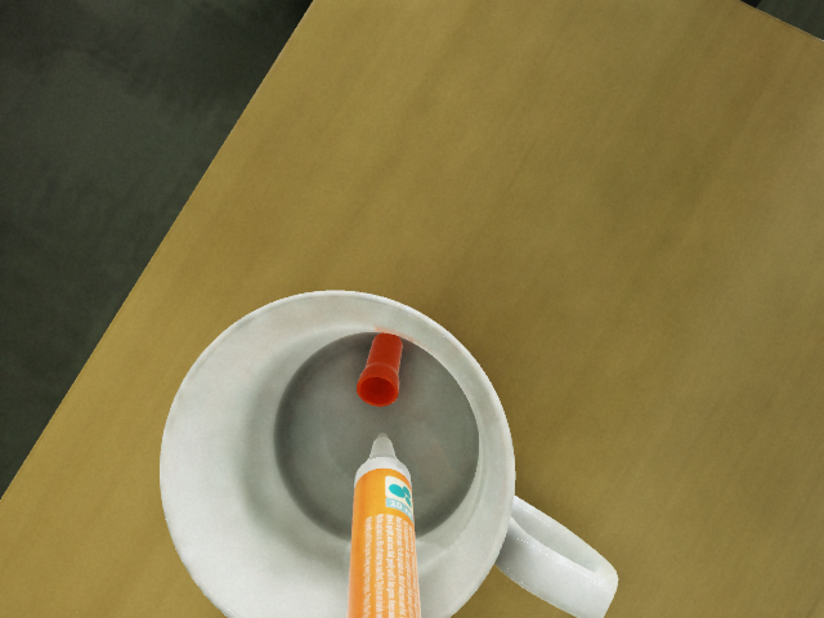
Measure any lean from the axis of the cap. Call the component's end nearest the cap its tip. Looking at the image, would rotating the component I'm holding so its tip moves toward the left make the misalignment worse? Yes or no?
Yes
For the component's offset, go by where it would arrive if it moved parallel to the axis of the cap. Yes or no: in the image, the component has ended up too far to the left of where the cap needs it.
No
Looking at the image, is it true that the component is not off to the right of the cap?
No
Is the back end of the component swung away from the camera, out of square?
No
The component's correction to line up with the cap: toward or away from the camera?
Toward
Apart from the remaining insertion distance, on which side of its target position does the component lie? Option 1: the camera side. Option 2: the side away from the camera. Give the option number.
2
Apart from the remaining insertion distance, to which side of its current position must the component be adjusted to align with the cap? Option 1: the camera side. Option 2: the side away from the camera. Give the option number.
1
